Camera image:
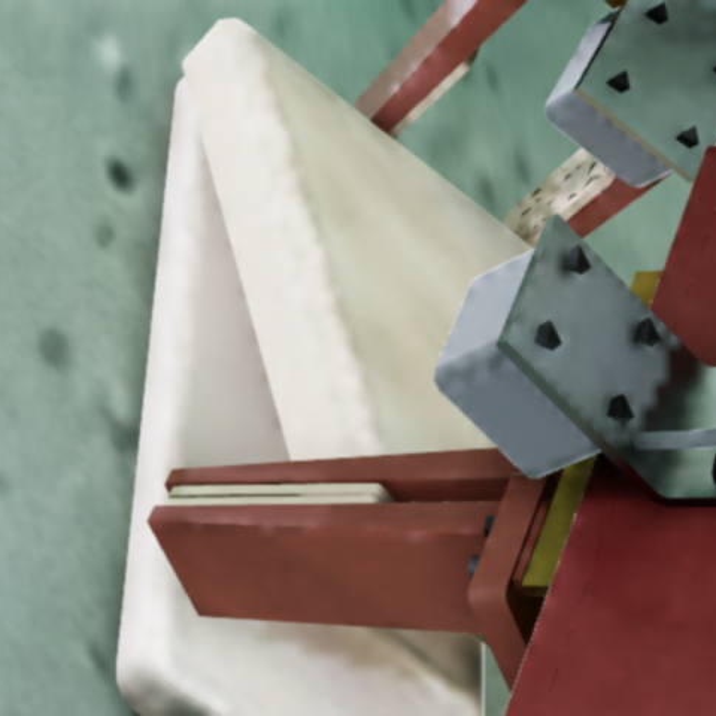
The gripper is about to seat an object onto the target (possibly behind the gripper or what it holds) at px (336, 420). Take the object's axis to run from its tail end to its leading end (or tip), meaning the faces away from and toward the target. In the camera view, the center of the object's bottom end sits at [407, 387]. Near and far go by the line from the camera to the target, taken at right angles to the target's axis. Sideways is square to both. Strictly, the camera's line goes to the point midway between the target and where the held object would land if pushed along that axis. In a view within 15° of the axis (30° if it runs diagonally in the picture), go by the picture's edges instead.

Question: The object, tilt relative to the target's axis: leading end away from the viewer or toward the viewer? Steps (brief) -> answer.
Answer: Leading end at [407, 387]
10 mm back along its center line: [441, 353]
If it were straight, that would be at [442, 358]
The difference has a component of 3.5 px away from the viewer
At about 2.95 px/mm, that's 3.5 / 2.95 = 1.2 mm
Its tail end leans asin(1.2 / 10) = 7° that way, so its leading end points toward the viewer
=> toward
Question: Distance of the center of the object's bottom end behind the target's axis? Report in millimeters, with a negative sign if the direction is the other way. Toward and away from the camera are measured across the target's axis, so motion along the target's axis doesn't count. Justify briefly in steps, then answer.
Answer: Leading end at [407, 387], target at [336, 420]
Gap along the axis ≈ 16.1 mm
Pushed straight on, it lands at [353, 432]
Its miss has a component of 5.8 px away from the viewer
Scale that way ≈ 3.06 px/mm
Offset = 5.8 / 3.06 = 1.9 mm
=> 1.9
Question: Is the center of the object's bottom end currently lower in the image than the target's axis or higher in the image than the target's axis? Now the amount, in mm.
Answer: 3.8 mm lower
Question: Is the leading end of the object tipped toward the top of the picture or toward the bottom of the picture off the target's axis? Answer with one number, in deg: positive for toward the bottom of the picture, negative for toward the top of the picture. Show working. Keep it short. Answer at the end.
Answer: Leading end at [407, 387]
10 mm back along its center line: [441, 353]
If it were straight, that would be at [442, 358]
The difference has a component of 4.0 px toward the top of the picture
At about 5.41 px/mm, that's 4.0 / 5.41 = 0.7 mm
Its tail end leans asin(0.7 / 10) = 4° that way, so its leading end points toward the bottom of the picture
=> 4
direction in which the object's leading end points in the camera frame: [-0.62, 0.63, 0.46]
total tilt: 8 degrees
